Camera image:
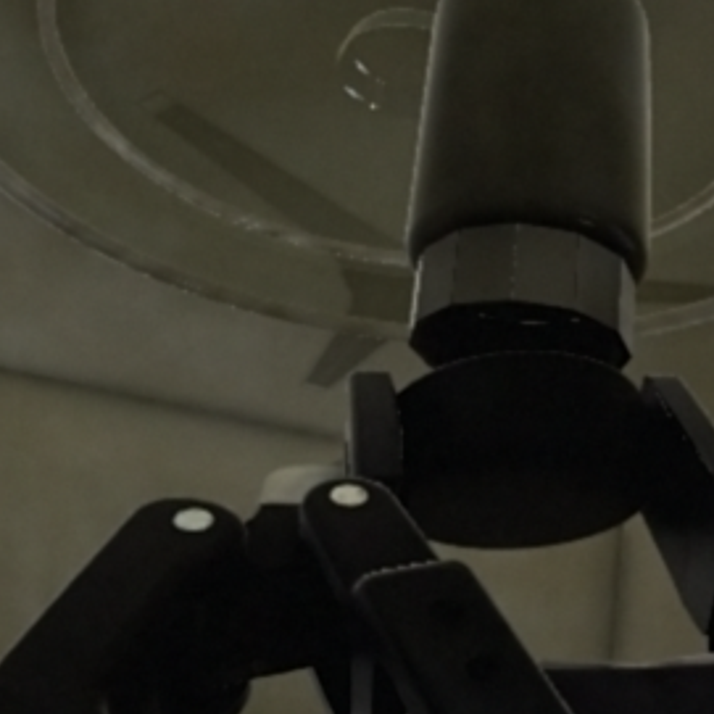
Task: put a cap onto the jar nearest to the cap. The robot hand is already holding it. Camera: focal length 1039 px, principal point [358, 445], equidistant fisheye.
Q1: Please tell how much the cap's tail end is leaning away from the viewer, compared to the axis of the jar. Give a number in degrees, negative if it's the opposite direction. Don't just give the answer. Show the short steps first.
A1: Leading end at [514, 411]
10 mm back along its center line: [518, 467]
If it were straight, that would be at [508, 469]
The difference has a component of 2.0 px toward the viewer
At about 1.88 px/mm, that's 2.0 / 1.88 = 1.1 mm
Its tail end leans asin(1.1 / 10) = 6° that way, so its leading end points away from the viewer
Answer: -6
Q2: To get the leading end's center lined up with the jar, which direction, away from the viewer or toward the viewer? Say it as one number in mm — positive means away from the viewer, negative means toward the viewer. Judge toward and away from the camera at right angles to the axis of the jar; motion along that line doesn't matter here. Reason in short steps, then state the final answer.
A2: Leading end at [514, 411], jar at [519, 350]
Gap along the axis ≈ 9.2 mm
Pushed straight on, it lands at [518, 360]
Its miss has a component of 9.5 px away from the viewer
Scale that way ≈ 2.43 px/mm
Offset = 9.5 / 2.43 = 3.9 mm
Answer: -3.9
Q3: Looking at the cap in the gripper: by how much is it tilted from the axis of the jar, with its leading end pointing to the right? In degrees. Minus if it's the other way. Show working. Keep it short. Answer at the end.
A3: Leading end at [514, 411]
10 mm back along its center line: [518, 467]
If it were straight, that would be at [508, 469]
The difference has a component of 9.2 px to the right
At about 6.19 px/mm, that's 9.2 / 6.19 = 1.5 mm
Its tail end leans asin(1.5 / 10) = 9° that way, so its leading end points to the left
Answer: -9
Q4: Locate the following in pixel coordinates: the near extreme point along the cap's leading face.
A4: [517, 345]
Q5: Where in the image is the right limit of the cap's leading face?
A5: [641, 406]
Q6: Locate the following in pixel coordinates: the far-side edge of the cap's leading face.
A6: [511, 464]
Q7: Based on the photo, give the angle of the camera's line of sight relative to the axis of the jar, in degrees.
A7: 66°
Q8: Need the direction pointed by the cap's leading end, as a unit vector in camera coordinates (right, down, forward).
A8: [0.00, -0.90, 0.43]
